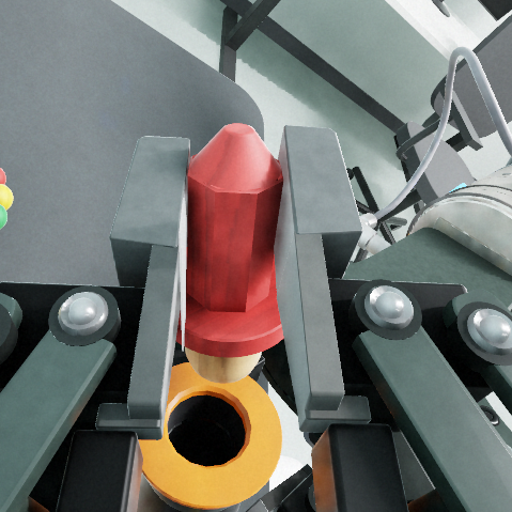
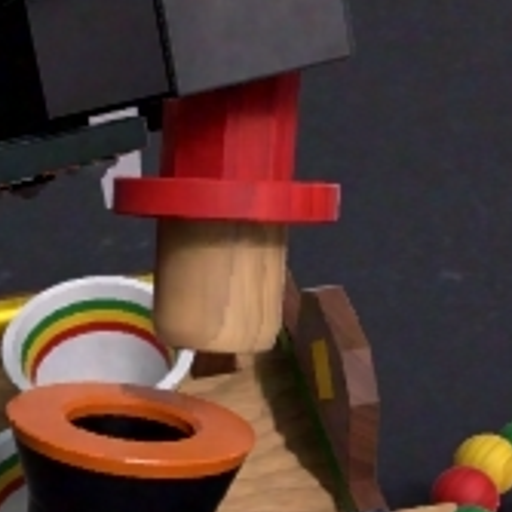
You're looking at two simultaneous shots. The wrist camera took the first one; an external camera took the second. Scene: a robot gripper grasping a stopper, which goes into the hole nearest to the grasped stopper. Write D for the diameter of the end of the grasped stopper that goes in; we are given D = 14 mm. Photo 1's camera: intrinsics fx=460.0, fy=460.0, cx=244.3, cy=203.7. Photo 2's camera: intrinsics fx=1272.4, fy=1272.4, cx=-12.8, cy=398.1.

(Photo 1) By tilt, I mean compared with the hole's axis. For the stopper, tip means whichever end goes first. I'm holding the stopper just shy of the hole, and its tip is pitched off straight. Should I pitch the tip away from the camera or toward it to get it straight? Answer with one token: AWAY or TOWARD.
TOWARD
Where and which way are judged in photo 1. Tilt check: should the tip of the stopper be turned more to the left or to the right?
left
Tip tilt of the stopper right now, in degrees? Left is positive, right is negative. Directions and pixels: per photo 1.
-7.2°
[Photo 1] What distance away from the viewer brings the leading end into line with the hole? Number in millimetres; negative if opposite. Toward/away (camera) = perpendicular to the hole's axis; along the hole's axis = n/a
-8
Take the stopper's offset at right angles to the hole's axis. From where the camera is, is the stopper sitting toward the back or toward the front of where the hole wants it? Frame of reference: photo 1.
back
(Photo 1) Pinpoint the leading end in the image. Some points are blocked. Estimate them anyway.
[222, 354]
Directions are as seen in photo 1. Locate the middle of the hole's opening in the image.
[208, 423]
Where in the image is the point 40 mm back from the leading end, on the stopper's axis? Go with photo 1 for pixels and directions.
[236, 164]
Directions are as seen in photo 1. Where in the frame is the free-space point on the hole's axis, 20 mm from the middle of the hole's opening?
[228, 348]
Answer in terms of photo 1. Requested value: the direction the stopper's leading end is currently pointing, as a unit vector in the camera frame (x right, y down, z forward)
[-0.07, 0.84, 0.54]
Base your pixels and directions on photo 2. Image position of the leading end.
[213, 346]
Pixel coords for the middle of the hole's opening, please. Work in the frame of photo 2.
[130, 417]
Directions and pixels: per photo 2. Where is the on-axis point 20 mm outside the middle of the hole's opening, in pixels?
[152, 241]
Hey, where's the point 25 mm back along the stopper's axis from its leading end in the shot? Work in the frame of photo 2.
[229, 113]
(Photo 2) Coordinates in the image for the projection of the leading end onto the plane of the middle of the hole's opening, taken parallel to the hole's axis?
[202, 422]
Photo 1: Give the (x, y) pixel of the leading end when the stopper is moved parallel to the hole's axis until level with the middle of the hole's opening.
[214, 385]
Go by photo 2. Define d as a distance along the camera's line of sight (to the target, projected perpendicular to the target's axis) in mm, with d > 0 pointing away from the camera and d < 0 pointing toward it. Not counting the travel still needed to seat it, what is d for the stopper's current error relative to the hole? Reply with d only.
2
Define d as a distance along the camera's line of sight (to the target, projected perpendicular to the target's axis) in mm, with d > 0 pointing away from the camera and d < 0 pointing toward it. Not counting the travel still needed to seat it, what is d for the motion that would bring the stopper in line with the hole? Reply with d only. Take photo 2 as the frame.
-2
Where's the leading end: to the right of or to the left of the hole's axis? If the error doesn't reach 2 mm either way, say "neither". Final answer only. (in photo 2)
Right
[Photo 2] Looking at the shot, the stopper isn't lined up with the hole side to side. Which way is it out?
Right
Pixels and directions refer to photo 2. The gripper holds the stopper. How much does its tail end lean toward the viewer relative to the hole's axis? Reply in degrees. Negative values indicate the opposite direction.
-6.7
